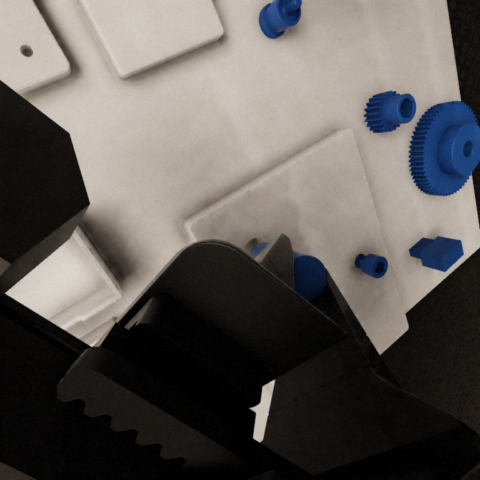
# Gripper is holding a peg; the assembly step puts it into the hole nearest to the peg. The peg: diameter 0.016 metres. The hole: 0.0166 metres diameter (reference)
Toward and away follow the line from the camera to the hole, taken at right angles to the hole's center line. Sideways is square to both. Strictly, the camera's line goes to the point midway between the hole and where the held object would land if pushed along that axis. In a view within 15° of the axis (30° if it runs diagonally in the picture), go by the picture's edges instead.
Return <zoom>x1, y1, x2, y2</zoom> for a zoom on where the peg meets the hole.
<zoom>220, 190, 390, 360</zoom>
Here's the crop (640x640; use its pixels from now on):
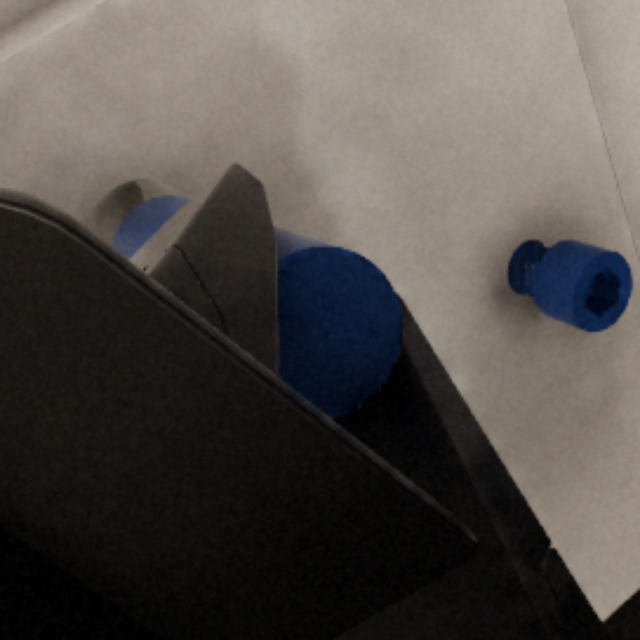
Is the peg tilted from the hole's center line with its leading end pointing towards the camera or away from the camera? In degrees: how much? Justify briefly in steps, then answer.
Leading end at (168, 256)
30 mm back along its center line: (249, 297)
If it were straight, that would be at (308, 323)
The difference has a component of 58.7 px towards the camera
At about 7.42 px/mm, that's 58.7 / 7.42 = 7.9 mm
Its tail end leans asin(7.9 / 30) = 15° that way, so its leading end points away from the camera
So: 15 degrees away
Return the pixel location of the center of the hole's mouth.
(140, 241)
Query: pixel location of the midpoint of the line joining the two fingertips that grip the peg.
(268, 251)
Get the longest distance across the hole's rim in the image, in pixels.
124
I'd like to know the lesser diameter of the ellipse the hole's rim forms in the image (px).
105
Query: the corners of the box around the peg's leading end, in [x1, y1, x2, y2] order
[108, 195, 226, 317]
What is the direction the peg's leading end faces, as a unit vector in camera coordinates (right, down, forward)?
[-0.21, -0.09, 0.97]
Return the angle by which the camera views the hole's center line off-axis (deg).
32
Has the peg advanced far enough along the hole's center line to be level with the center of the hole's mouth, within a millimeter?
no
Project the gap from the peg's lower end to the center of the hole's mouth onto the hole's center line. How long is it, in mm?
7.5 mm
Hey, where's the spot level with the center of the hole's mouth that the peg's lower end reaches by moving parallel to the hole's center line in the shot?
(140, 243)
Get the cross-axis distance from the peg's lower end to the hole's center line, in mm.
0.3
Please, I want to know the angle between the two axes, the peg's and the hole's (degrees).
15
